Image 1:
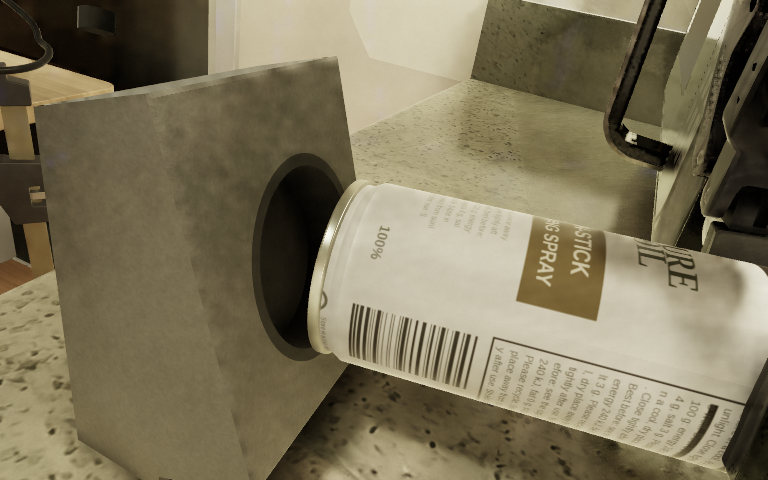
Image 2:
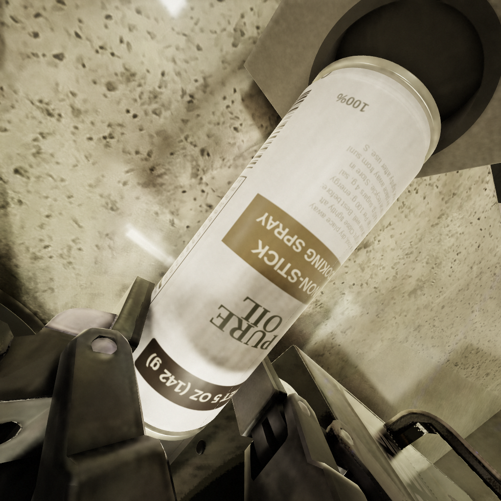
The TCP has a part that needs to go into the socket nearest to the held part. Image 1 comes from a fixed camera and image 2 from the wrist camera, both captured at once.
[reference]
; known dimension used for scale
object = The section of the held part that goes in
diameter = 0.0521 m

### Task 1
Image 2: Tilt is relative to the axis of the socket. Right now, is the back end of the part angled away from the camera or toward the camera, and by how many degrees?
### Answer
Away from the camera, 15 degrees

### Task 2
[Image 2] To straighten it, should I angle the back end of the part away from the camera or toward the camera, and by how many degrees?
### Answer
Toward the camera, 15 degrees

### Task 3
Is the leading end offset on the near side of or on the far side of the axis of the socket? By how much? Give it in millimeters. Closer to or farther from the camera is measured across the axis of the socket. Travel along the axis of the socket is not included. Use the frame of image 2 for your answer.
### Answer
3.9 mm to the far side

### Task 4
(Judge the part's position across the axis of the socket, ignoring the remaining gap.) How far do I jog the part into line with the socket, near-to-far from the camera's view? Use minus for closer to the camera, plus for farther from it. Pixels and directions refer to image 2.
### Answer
-3.9 mm

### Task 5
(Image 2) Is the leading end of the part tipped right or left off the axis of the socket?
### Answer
Right

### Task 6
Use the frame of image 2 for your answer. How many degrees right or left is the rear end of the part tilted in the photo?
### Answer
5° left.
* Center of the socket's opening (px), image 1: x=311, y=256
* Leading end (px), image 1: x=342, y=265
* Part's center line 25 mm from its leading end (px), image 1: x=425, y=286
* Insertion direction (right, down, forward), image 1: [-0.93, 0.00, 0.37]
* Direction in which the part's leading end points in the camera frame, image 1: [-0.95, -0.23, 0.20]
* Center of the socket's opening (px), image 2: x=379, y=103
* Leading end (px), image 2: x=363, y=127
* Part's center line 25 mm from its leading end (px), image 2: x=322, y=178
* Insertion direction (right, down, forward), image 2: [0.56, -0.80, 0.21]
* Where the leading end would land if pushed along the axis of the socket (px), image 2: x=372, y=112
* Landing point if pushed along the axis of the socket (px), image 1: x=316, y=264

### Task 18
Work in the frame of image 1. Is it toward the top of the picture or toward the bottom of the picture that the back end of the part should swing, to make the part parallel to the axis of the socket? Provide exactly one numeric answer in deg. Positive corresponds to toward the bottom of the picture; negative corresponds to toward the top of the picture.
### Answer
-13

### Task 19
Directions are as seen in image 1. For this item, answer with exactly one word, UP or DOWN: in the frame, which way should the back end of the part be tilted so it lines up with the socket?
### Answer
UP
